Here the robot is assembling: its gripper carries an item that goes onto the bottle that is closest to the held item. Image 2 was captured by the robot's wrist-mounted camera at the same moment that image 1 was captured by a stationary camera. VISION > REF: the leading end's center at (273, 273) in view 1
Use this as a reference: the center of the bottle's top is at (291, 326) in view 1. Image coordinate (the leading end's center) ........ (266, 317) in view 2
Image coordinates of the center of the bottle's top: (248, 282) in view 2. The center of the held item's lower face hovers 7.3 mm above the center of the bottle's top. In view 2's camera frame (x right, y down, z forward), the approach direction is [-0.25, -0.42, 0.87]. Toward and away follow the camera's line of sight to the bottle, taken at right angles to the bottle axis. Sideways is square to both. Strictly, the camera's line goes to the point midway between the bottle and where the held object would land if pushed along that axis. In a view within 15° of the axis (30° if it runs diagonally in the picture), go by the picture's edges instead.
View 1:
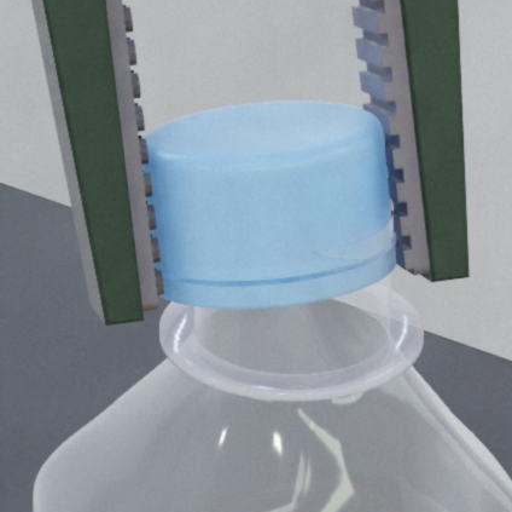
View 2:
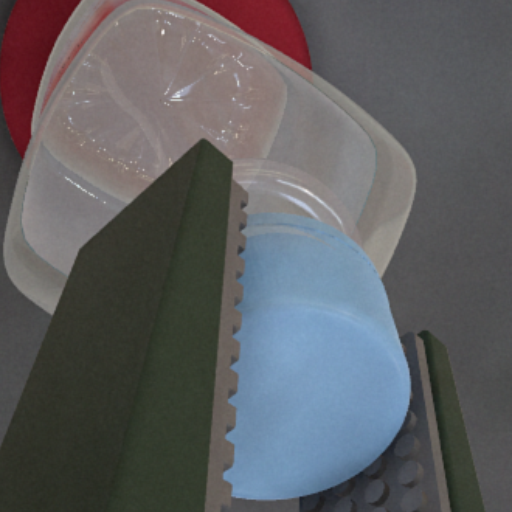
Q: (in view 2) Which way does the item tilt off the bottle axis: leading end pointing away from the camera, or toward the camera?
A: Toward

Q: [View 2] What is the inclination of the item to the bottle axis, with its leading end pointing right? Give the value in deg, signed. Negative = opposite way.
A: 9.9

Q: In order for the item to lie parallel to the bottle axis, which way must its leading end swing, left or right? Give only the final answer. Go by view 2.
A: Left

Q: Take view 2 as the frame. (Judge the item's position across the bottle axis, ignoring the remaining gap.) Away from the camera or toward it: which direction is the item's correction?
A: Toward the camera.

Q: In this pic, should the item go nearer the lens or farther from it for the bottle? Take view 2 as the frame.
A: Nearer
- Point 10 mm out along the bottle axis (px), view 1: (293, 256)
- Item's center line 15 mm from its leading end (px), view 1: (262, 158)
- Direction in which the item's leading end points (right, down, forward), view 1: [0.07, 0.96, 0.28]
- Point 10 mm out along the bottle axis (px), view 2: (262, 310)
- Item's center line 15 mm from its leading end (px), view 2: (278, 391)
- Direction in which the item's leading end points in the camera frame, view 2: [-0.15, -0.61, 0.78]
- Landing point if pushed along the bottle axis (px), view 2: (256, 297)
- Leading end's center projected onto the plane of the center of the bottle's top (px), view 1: (273, 323)
